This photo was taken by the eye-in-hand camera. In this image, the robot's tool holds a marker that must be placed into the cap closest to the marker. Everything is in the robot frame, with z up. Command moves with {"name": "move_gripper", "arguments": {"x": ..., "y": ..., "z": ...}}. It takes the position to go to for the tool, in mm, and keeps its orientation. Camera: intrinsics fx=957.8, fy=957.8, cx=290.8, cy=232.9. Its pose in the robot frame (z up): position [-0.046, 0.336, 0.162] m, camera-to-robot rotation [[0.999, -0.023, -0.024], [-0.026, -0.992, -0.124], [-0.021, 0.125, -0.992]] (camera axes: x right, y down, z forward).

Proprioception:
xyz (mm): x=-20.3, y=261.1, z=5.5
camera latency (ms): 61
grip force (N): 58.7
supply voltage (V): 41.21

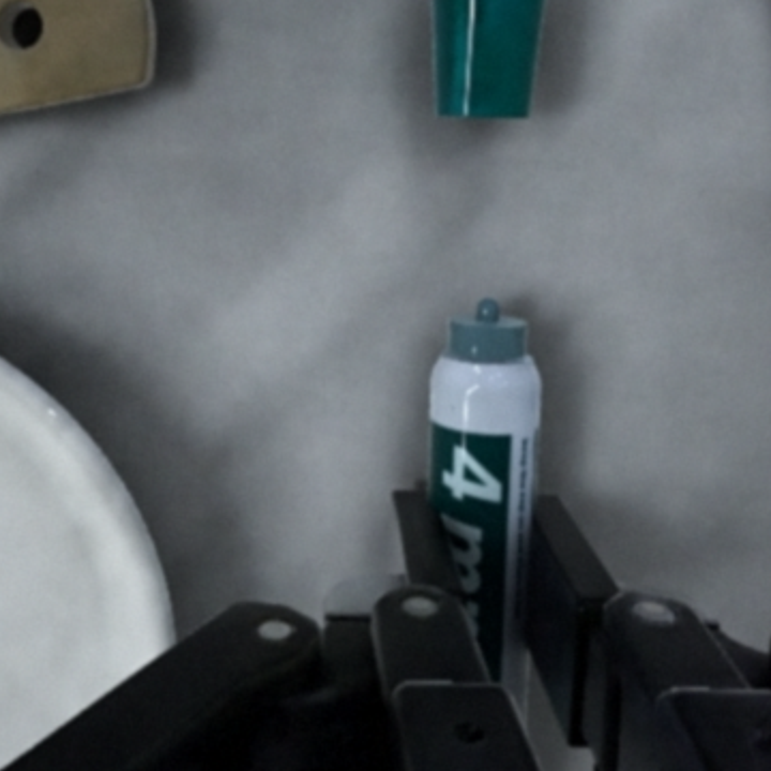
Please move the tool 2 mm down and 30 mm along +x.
{"name": "move_gripper", "arguments": {"x": 9.7, "y": 261.1, "z": 3.5}}
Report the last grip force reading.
58.7 N
